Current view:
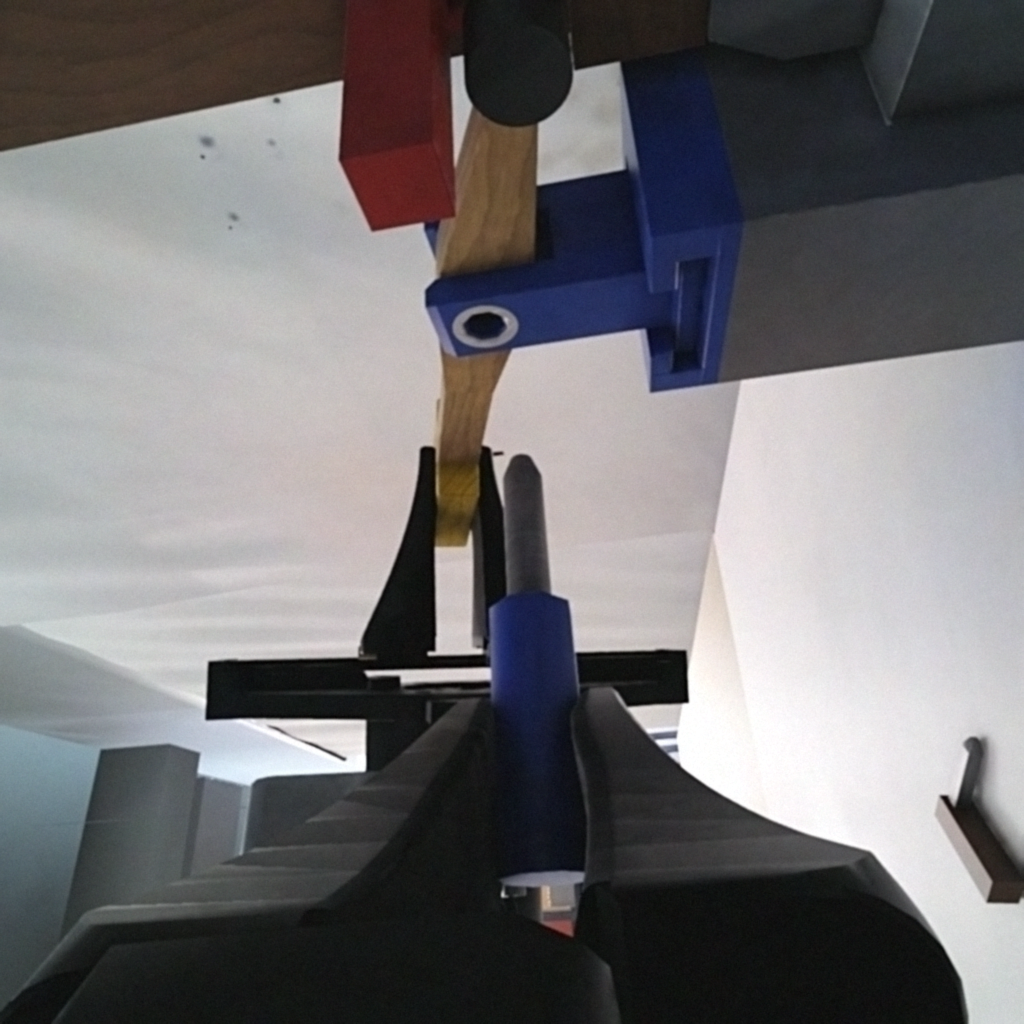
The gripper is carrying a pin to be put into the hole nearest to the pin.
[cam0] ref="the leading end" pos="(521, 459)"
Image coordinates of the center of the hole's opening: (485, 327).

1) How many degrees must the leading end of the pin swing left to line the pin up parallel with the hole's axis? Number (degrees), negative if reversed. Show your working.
Leading end at (521, 459)
50 mm back along its center line: (536, 696)
If it were straight, that would be at (542, 710)
The difference has a component of 6.6 px left
At about 5.86 px/mm, that's 6.6 / 5.86 = 1.1 mm
Its rear end leans asin(1.1 / 50) = 1° that way, so its leading end points right
Final answer: 1

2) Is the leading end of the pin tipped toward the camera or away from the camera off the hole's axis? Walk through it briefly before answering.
If it were straight, the pin would be seen about 63° from end-on
It's seen about 51° from end-on
Its rear end leans 63 - 51 = 12° toward the camera, so its leading end points away from the camera
Final answer: away

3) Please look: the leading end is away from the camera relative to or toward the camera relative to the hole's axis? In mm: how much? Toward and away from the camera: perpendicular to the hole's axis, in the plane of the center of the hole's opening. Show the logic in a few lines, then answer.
Leading end at (521, 459), hole at (485, 327)
Gap along the axis ≈ 36.8 mm
Pushed straight in, it lands at (508, 314)
Its miss has a component of 10.8 px toward the camera
Scale that way ≈ 2.83 px/mm
Offset = 10.8 / 2.83 = 3.8 mm
Final answer: toward, 3.8 mm

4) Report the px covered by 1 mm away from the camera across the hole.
2.8

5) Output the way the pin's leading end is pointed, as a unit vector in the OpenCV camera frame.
[-0.04, -0.82, 0.57]
